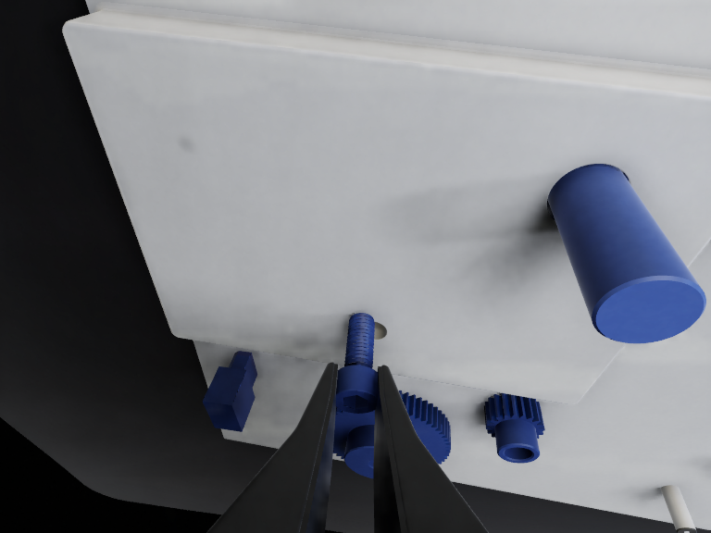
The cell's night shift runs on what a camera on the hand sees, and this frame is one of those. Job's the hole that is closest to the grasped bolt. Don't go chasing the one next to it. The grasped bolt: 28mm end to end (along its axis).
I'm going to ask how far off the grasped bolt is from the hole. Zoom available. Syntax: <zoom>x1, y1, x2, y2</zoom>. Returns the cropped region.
<zoom>290, 290, 440, 440</zoom>
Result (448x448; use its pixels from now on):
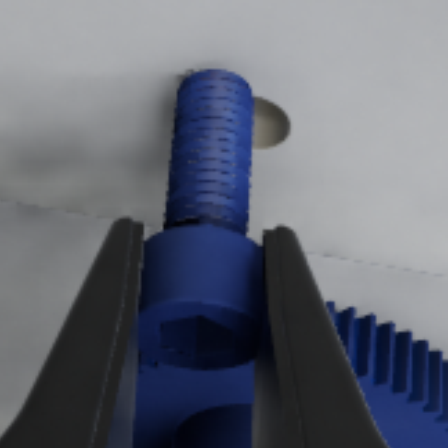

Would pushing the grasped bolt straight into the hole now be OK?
No. Tilt the grasped bolt's rear end 5° left and 2° to the near side, pivoting on its leading end. Shift the grasped bolt 4.1 mm right and 5.2 mm to the far side. Then push it straight in.

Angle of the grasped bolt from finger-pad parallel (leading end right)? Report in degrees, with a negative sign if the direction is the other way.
2
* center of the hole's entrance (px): (248, 124)
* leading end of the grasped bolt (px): (215, 93)
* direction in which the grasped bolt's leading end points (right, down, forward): [0.07, -0.69, 0.72]
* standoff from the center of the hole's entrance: 1.1 mm
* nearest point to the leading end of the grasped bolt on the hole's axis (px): (247, 131)
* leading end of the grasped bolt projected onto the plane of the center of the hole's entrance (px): (217, 86)
